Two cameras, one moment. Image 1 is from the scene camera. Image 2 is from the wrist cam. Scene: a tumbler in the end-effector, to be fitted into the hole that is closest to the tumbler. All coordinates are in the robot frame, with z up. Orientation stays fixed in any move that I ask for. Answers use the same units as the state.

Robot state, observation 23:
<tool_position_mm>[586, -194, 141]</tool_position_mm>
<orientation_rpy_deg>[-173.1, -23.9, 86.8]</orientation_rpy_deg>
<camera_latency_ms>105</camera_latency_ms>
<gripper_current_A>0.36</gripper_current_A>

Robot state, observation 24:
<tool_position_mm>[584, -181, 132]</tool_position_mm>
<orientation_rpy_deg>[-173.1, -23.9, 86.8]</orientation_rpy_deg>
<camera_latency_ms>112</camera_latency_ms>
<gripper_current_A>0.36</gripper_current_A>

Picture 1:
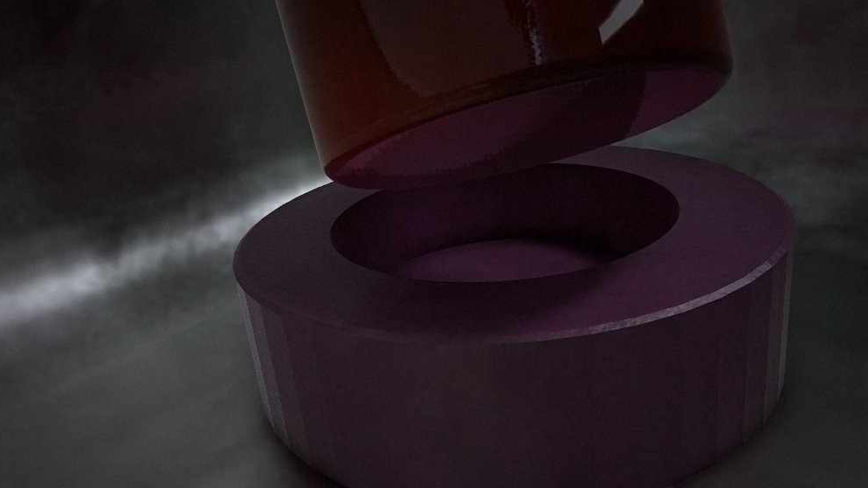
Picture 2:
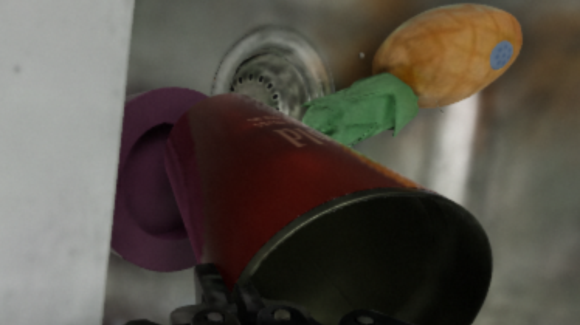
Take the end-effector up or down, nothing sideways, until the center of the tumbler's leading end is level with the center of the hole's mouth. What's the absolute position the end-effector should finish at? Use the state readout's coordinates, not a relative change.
[584, -181, 111]

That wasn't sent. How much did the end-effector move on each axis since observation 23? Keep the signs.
[-2, 13, -9]

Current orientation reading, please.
[-173.1, -23.9, 86.8]
